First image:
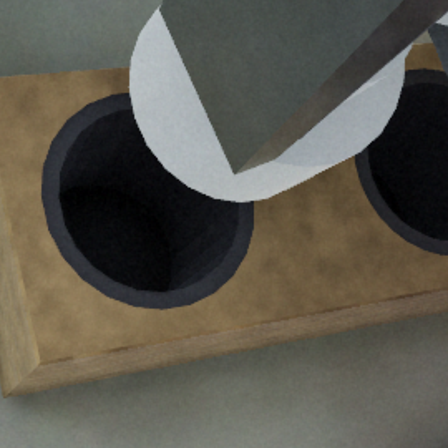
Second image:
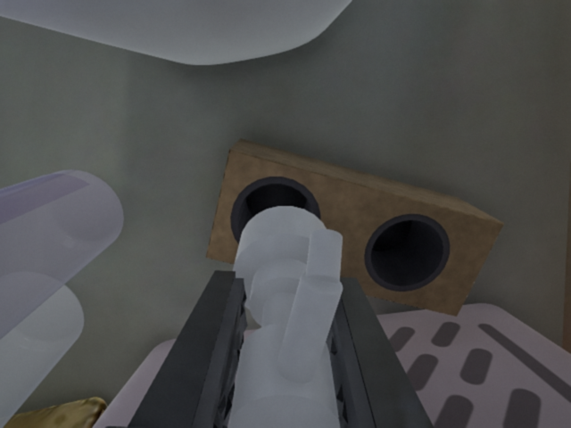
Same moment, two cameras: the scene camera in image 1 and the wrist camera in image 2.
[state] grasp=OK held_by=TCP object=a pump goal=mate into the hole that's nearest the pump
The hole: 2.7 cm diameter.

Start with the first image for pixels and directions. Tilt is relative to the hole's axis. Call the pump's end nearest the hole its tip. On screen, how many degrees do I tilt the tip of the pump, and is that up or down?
4°, down

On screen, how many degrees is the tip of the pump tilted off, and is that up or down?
4°, up

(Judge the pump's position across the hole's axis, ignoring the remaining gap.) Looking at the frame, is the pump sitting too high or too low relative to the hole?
Too high

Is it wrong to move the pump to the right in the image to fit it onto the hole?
Yes

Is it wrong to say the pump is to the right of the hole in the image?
No

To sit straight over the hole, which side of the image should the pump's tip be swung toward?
Right
